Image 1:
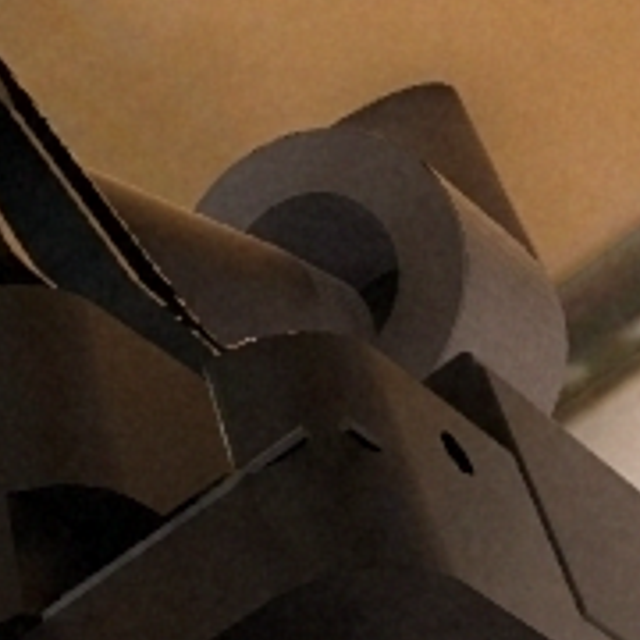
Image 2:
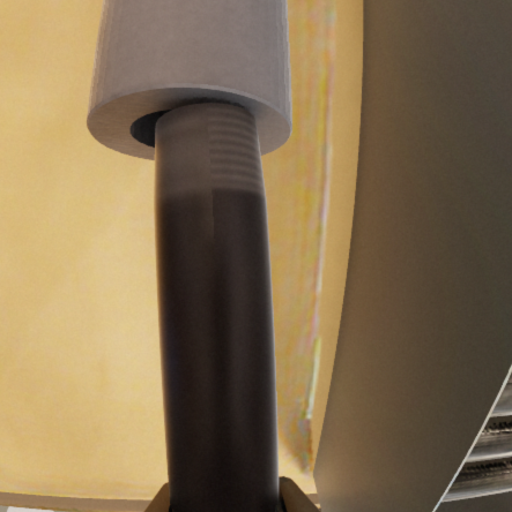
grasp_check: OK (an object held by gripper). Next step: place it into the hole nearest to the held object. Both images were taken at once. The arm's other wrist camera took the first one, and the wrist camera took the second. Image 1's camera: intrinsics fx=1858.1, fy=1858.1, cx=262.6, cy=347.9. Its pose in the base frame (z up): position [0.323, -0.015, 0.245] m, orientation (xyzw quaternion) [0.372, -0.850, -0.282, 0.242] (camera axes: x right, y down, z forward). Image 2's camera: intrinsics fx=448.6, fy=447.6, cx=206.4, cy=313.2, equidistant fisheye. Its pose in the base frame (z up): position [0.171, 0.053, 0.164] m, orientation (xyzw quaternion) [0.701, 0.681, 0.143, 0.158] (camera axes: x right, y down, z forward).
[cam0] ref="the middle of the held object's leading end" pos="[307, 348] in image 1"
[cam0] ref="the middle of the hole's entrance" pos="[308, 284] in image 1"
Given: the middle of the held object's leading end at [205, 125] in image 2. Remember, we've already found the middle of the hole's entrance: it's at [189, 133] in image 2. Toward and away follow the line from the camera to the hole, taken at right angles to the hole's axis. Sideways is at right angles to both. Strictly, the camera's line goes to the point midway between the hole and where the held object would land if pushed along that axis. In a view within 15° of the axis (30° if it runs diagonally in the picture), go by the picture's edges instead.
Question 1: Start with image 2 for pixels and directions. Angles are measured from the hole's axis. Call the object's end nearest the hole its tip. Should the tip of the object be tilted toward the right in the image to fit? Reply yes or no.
yes
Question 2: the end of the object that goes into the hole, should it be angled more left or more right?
right
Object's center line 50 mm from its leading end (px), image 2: [219, 389]
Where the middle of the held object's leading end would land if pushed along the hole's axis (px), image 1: [312, 351]
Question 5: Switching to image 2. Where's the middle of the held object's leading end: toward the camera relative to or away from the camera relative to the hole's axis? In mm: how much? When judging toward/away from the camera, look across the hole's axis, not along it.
Toward, 8.4 mm
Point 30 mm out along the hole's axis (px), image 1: [201, 220]
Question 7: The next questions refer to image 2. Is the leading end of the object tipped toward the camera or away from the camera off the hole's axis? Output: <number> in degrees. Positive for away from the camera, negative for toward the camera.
2
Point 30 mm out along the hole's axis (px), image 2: [184, 273]
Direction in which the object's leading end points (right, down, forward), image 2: [-0.05, -1.00, 0.01]
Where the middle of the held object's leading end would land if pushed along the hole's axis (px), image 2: [206, 118]
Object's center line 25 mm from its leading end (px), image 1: [207, 315]
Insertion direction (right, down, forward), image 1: [0.43, 0.22, 0.87]
